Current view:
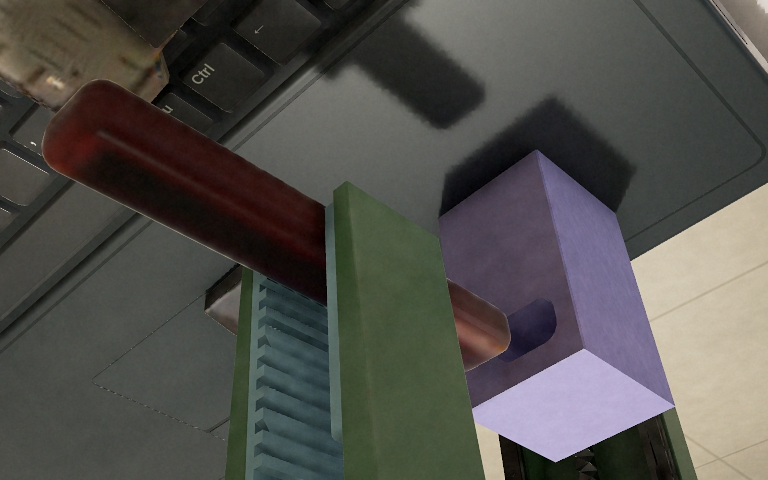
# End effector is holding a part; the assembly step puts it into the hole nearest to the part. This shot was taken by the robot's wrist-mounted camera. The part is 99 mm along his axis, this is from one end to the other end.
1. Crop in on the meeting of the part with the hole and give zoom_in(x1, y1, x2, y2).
zoom_in(370, 230, 620, 480)
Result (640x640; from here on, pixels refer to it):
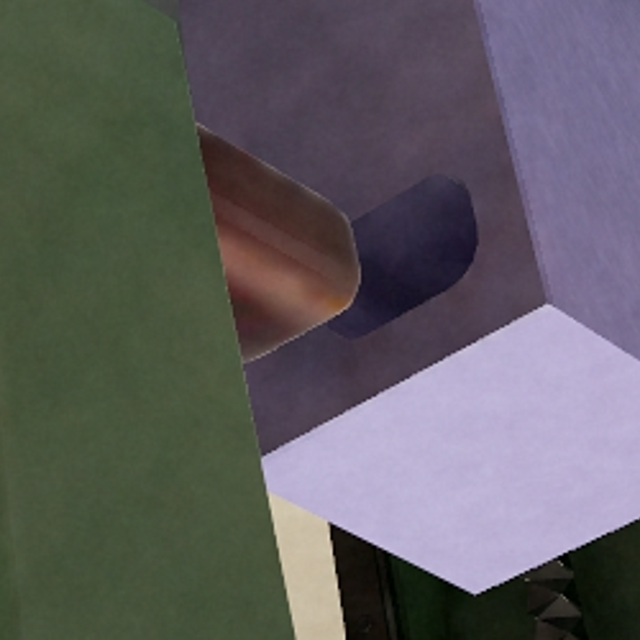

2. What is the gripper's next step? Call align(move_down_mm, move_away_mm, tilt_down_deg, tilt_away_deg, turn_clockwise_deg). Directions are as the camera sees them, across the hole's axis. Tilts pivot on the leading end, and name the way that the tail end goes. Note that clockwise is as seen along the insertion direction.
align(-7.1, 3.8, -1, 2, 0)

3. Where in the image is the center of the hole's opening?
[395, 256]

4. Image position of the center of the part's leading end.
[301, 296]

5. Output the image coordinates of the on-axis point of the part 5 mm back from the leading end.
[262, 275]

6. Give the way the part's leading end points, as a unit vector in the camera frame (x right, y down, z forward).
[0.71, 0.42, 0.57]

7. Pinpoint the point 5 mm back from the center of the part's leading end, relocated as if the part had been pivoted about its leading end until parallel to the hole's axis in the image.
[262, 273]

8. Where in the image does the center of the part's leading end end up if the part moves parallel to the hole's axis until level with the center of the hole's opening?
[380, 342]

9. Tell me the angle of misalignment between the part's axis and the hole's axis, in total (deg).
2°
